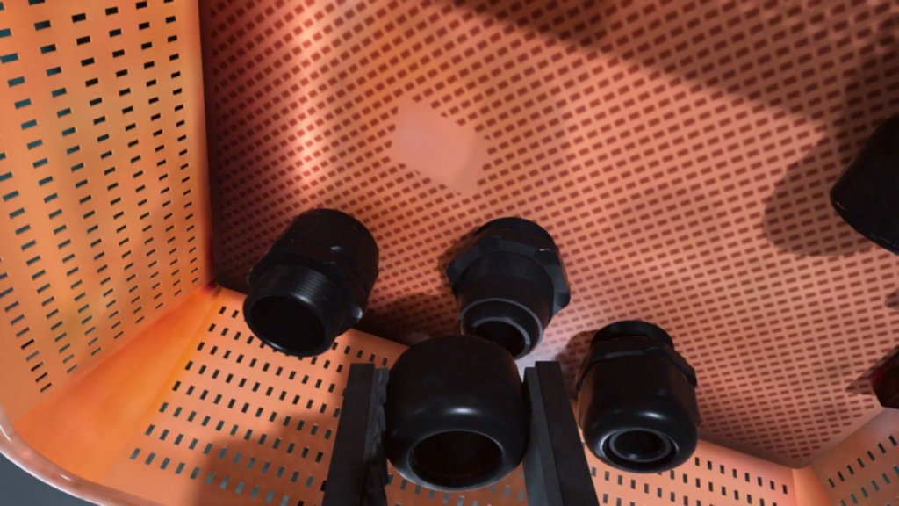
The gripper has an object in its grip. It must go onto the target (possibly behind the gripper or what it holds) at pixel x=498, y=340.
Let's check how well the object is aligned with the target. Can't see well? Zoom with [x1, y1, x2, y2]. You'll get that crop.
[360, 276, 590, 506]
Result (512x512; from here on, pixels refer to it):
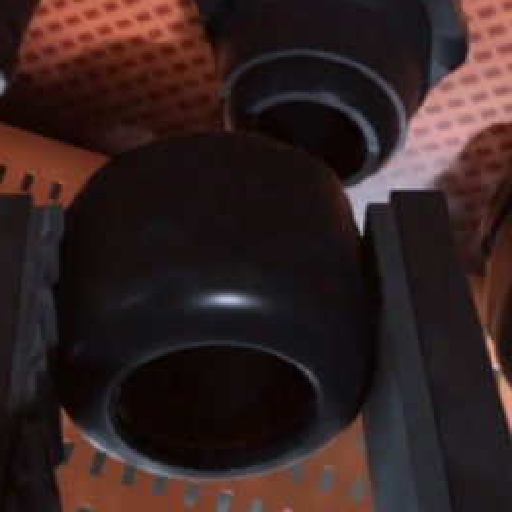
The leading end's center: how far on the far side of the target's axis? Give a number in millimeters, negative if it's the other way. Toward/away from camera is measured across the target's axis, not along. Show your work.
Leading end at (209,231), target at (307,143)
Gap along the axis ≈ 15.8 mm
Pushed straight on, it lands at (230,144)
Its miss has a component of 16.8 px away from the camera
Scale that way ≈ 4.82 px/mm
Offset = 16.8 / 4.82 = 3.5 mm
Answer: 3.5
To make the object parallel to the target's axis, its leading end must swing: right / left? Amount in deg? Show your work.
Leading end at (209,231)
20 mm back along its center line: (214,361)
If it were straight, that would be at (178,362)
The difference has a component of 34.9 px right
At about 8.4 px/mm, that's 34.9 / 8.4 = 4.2 mm
Its rear end leans asin(4.2 / 20) = 12° that way, so its leading end points left
Answer: right, 12°
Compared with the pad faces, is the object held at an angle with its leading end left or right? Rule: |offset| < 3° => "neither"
neither
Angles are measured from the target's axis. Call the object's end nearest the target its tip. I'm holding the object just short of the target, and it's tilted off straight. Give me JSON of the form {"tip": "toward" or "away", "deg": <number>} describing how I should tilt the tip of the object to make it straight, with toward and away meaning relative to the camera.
{"tip": "toward", "deg": 4}
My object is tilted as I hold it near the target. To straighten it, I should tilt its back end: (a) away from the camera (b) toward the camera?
a
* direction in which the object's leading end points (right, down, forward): [-0.02, -0.58, 0.81]
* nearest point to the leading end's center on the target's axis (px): (292,232)
